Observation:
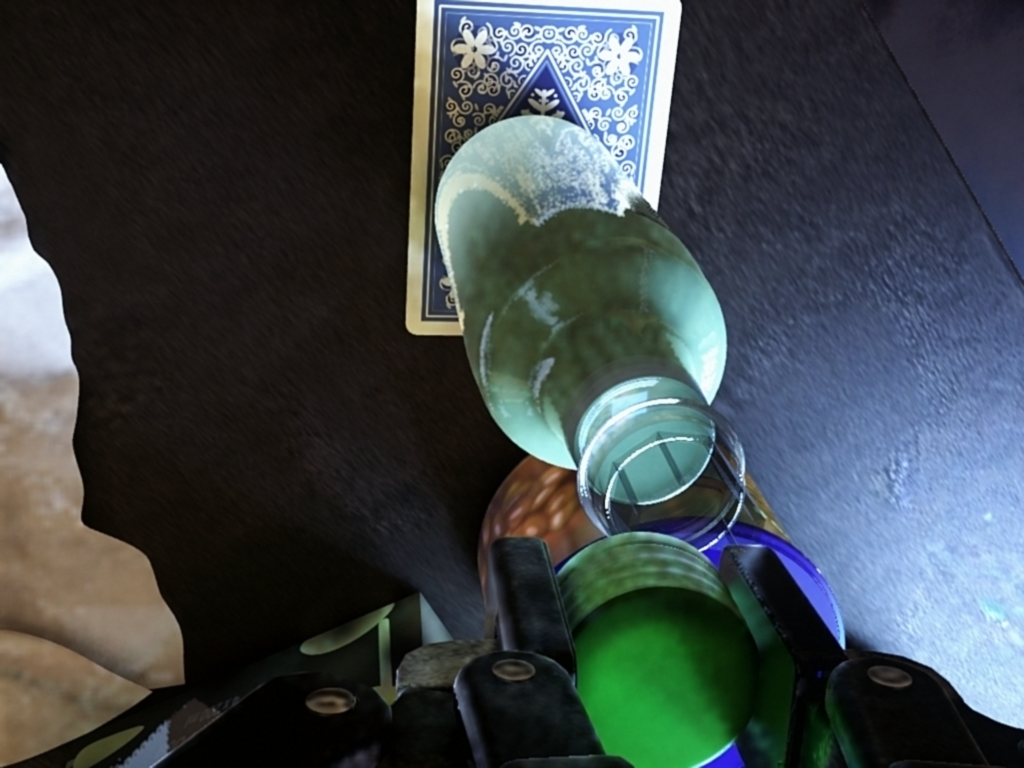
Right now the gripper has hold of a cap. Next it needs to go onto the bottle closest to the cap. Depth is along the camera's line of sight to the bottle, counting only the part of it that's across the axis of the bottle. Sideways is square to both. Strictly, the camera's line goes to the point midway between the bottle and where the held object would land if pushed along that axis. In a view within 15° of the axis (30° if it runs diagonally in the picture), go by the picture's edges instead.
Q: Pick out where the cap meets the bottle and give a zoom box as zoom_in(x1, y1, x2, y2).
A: zoom_in(310, 278, 800, 768)
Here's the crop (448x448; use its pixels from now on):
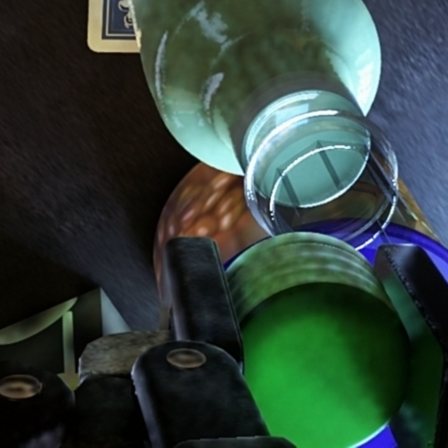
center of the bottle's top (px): [350, 239]
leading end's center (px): [298, 314]
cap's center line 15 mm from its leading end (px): [315, 362]
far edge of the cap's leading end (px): [330, 386]
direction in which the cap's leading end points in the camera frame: [-0.05, -0.25, 0.97]
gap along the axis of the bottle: 8.3 mm
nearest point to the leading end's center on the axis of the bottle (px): [365, 270]
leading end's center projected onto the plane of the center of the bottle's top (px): [286, 281]
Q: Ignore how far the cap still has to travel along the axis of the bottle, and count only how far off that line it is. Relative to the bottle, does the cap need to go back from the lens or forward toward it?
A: Forward toward the lens, 2.6 mm.
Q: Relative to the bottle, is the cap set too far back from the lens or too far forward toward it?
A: Too far back from the lens, 2.6 mm.
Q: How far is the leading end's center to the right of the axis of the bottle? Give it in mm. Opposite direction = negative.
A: -11.5
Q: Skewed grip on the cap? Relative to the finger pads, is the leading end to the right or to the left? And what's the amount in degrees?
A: right, 1°
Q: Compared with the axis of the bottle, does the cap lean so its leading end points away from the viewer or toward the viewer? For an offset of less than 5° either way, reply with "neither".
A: away
